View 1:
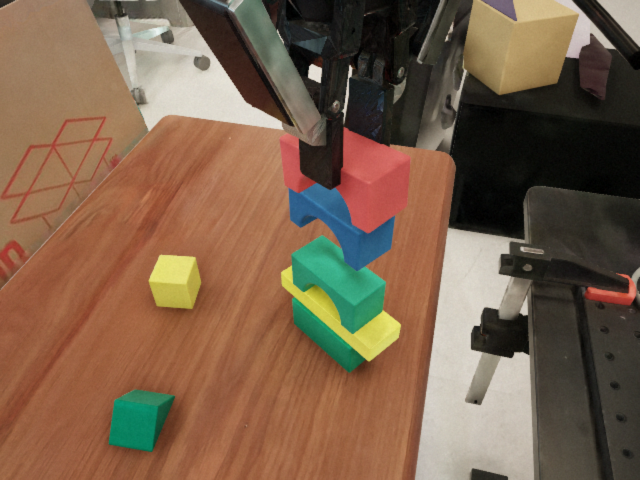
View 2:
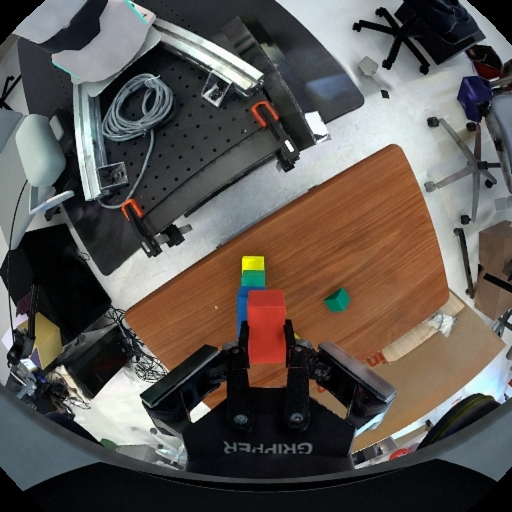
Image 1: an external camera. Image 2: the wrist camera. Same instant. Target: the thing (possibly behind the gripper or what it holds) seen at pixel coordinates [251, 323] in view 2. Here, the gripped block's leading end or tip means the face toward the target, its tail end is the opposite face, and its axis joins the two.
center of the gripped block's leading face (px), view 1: [343, 196]
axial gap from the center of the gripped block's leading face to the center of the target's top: 1.77 cm
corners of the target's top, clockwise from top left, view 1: [286, 182], [323, 163], [397, 210], [359, 234]
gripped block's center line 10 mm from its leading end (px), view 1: [343, 179]
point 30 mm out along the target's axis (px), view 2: [249, 340]
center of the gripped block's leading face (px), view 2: [266, 318]
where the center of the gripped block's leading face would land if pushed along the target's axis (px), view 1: [342, 222]
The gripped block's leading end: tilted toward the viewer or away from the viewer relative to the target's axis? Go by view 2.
toward
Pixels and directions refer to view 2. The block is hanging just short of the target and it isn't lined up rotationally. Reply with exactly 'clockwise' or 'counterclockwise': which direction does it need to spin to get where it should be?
clockwise
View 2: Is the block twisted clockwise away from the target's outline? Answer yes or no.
No
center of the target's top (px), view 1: [340, 195]
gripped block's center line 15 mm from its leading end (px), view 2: [266, 327]
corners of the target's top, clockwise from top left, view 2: [236, 296], [266, 297], [264, 347], [237, 346]
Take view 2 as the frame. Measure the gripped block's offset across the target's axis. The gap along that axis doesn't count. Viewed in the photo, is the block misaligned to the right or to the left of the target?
Right
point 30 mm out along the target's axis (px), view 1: [341, 150]
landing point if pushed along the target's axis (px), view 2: [265, 309]
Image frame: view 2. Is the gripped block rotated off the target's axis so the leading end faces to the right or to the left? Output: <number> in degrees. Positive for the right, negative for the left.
0
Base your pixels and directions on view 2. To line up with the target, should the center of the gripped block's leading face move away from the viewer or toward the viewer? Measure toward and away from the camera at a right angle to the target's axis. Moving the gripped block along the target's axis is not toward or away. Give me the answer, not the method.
away
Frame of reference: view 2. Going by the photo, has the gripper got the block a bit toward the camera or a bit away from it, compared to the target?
A bit toward the camera, 17.7 mm.
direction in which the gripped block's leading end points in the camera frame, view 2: [0.03, -0.32, 0.95]
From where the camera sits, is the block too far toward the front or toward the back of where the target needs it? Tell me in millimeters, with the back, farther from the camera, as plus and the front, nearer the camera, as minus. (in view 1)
-22.7 mm
